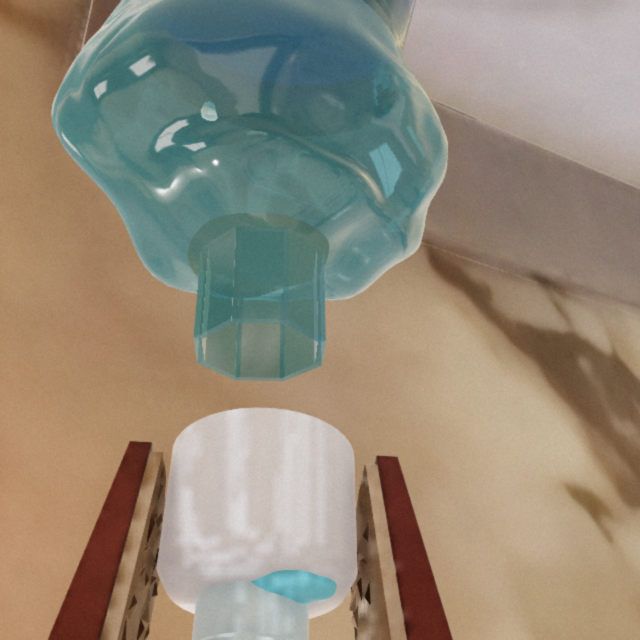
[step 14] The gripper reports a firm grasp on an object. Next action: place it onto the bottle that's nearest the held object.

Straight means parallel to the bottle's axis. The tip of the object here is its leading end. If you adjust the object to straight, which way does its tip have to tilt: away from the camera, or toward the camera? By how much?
Toward the camera, 10 degrees
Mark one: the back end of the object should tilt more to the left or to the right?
right
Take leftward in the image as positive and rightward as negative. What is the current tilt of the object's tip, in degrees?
-2°
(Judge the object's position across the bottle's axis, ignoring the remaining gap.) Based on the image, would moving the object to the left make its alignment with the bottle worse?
No
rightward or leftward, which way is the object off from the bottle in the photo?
rightward
